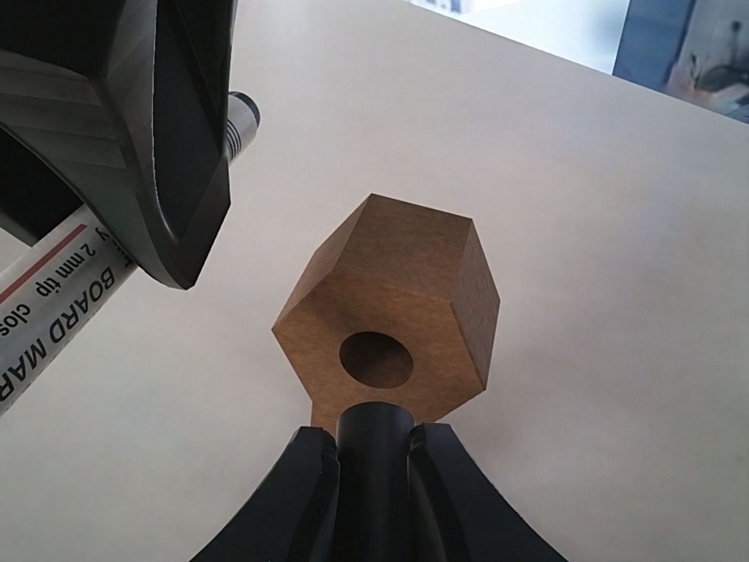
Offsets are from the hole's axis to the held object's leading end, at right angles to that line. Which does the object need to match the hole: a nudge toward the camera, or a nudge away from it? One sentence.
It needs a nudge away from the camera.

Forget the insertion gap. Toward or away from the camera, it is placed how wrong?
Too much toward the camera

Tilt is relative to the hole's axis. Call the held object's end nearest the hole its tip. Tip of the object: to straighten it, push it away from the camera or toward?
Away

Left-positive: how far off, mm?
-4.1 mm

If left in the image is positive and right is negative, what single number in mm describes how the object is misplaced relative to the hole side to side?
-4.1 mm

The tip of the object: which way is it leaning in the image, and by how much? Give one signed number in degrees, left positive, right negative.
15°

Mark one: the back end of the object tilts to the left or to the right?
right
